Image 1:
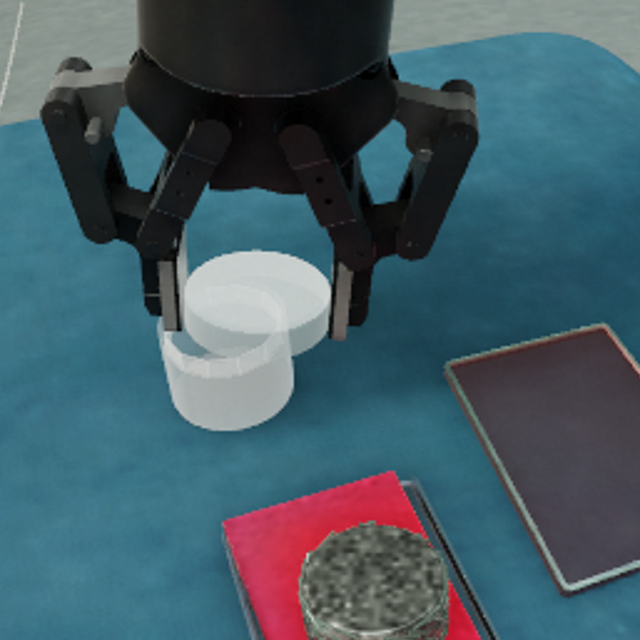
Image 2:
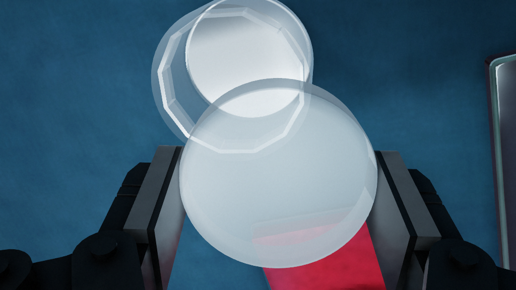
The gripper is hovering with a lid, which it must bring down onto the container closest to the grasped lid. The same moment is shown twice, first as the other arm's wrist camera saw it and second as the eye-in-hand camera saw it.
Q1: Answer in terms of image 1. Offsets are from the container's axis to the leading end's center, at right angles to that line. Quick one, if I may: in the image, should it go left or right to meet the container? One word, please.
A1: left
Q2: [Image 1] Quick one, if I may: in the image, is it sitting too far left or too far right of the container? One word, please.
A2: right
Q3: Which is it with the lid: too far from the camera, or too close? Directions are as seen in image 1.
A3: Too close to the camera, 21 mm.
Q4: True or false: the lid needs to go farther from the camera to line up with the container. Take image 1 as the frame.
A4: True
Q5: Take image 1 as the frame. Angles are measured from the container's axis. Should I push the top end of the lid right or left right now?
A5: Left
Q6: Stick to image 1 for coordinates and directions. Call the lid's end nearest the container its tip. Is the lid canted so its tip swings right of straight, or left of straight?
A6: Left
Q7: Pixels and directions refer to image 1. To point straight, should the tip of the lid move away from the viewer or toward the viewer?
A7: away
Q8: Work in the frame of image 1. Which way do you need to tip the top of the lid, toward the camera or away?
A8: toward
